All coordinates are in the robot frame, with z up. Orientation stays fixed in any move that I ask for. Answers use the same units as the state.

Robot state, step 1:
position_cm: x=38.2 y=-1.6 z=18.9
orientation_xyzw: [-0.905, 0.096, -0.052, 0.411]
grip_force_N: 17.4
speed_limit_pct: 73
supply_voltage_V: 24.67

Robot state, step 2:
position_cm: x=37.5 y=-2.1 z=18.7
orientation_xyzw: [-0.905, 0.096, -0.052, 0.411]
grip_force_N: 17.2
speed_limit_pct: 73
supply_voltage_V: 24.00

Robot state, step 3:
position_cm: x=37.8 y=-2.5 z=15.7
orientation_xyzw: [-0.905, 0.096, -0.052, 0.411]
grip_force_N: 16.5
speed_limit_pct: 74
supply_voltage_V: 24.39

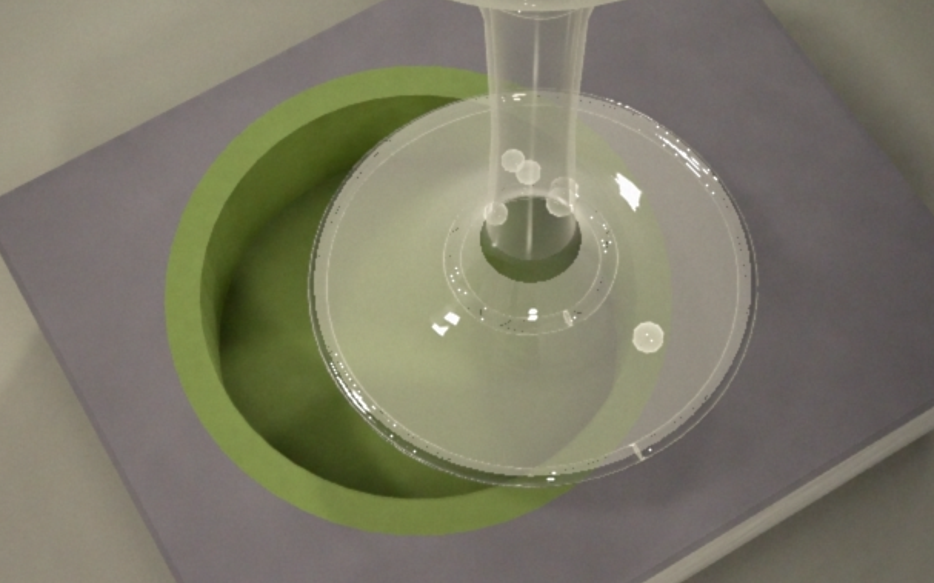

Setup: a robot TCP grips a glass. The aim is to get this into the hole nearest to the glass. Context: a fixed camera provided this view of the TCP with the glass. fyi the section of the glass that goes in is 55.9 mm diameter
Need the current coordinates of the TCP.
x=37.8 y=-2.5 z=15.7
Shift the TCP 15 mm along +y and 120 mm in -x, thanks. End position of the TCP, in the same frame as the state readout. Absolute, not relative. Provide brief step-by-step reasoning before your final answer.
Now at x=37.8 y=-2.5 z=15.7
Move by x=-12.0 y=1.5 z=0.0
x: 37.8 - 12.0 = 25.8
y: -2.5 + 1.5 = -1.0
z: 15.7 + 0.0 = 15.7
Answer: x=25.8 y=-1.0 z=15.7
